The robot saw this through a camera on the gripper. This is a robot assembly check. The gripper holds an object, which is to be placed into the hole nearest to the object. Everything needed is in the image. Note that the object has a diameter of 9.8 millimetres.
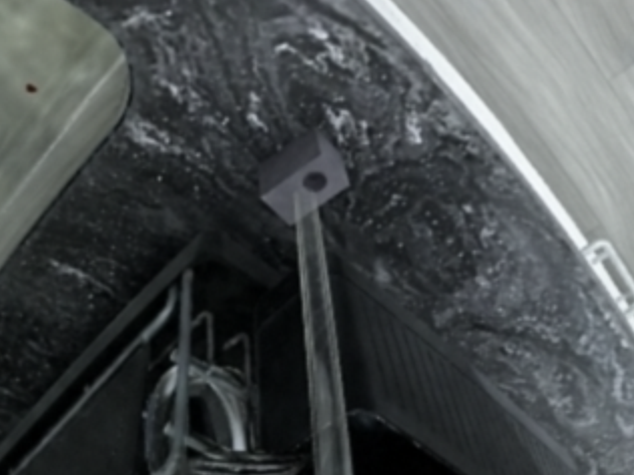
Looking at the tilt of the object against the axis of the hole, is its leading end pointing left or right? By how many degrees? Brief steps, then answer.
Leading end at (304, 196)
50 mm back along its center line: (311, 251)
If it were straight, that would be at (315, 260)
The difference has a component of 2.3 px left
At about 2.55 px/mm, that's 2.3 / 2.55 = 0.9 mm
Its tail end leans asin(0.9 / 50) = 1° that way, so its leading end points right
So: Right, 1°
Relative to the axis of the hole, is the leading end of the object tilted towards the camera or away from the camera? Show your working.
If it were straight, the object would be seen about 31° from end-on
It's seen about 26° from end-on
Its tail end leans 31 - 26 = 5° towards the camera, so its leading end points away from the camera
So: Away
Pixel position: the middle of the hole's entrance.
(314, 181)
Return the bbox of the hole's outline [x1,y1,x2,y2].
[302, 171, 326, 192]
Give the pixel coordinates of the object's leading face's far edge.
(306, 206)
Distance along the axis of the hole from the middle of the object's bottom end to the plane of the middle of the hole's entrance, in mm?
13.7 mm
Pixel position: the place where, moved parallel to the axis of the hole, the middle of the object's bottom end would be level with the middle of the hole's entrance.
(302, 181)
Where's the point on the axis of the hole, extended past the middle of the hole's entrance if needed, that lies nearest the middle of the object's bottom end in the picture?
(317, 196)
